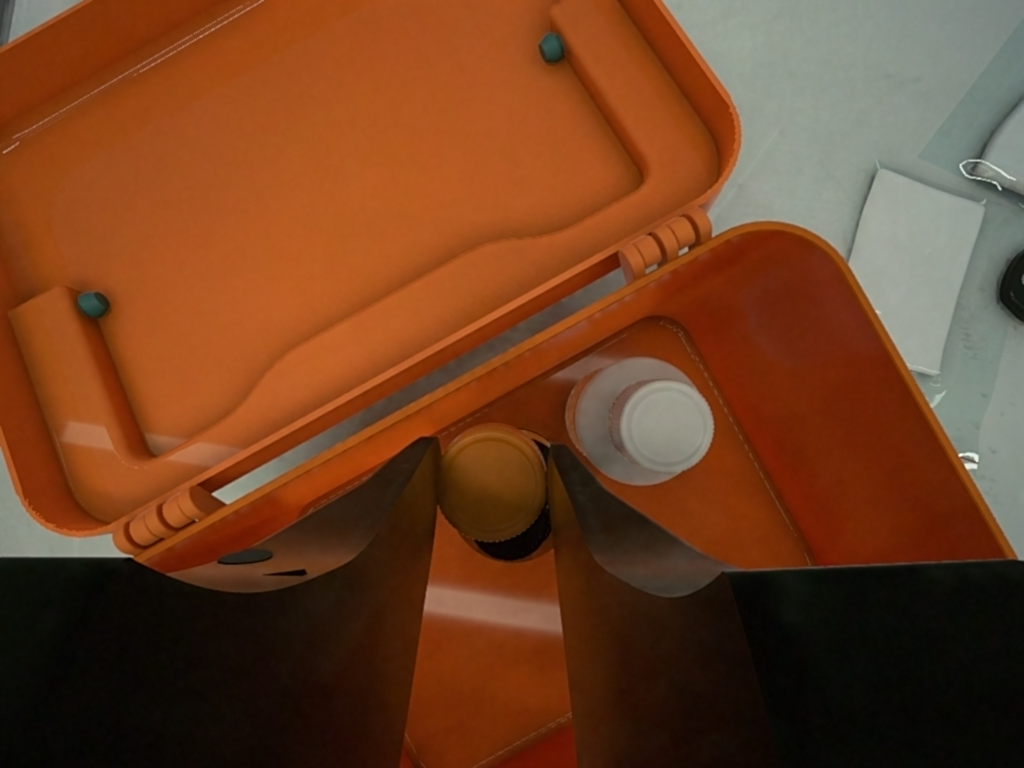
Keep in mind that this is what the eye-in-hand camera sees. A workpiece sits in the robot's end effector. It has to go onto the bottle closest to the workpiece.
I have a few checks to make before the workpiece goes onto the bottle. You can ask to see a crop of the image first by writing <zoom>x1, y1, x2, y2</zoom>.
<zoom>340, 340, 640, 640</zoom>
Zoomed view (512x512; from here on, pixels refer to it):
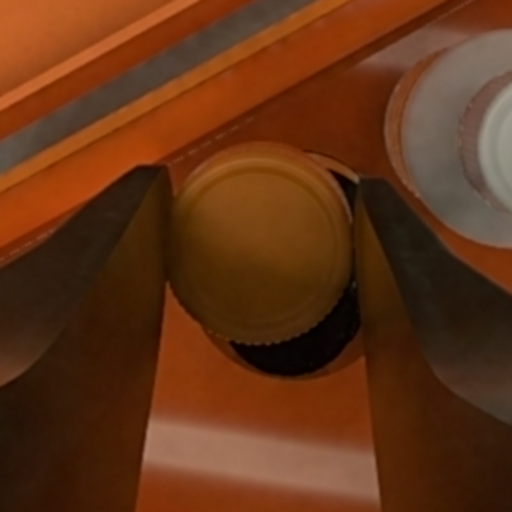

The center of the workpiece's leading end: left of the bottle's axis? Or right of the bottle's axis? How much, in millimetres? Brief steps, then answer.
Leading end at (261, 231), bottle at (288, 307)
Gap along the axis ≈ 11.7 mm
Pushed straight on, it lands at (265, 222)
Its miss has a component of 23.1 px left
Scale that way ≈ 5.8 px/mm
Offset = 23.1 / 5.8 = 4.0 mm
Final answer: 4.0 mm left

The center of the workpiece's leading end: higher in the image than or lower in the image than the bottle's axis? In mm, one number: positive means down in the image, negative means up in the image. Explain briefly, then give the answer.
Leading end at (261, 231), bottle at (288, 307)
Gap along the axis ≈ 11.7 mm
Pushed straight on, it lands at (265, 222)
Its miss has a component of 84.6 px up in the image
Scale that way ≈ 5.82 px/mm
Offset = 84.6 / 5.82 = 14.5 mm
Final answer: -14.5

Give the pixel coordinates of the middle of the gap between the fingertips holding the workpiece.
(257, 157)

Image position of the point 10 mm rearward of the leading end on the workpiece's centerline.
(258, 241)

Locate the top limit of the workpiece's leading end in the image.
(261, 141)

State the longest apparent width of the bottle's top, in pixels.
140

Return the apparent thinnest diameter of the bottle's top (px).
137

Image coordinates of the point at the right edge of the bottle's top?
(358, 307)

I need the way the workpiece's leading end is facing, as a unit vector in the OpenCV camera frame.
[0.01, 0.01, 1.00]

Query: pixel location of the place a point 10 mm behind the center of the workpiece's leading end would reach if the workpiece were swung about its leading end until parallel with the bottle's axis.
(257, 240)

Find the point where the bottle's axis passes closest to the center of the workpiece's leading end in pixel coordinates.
(286, 322)
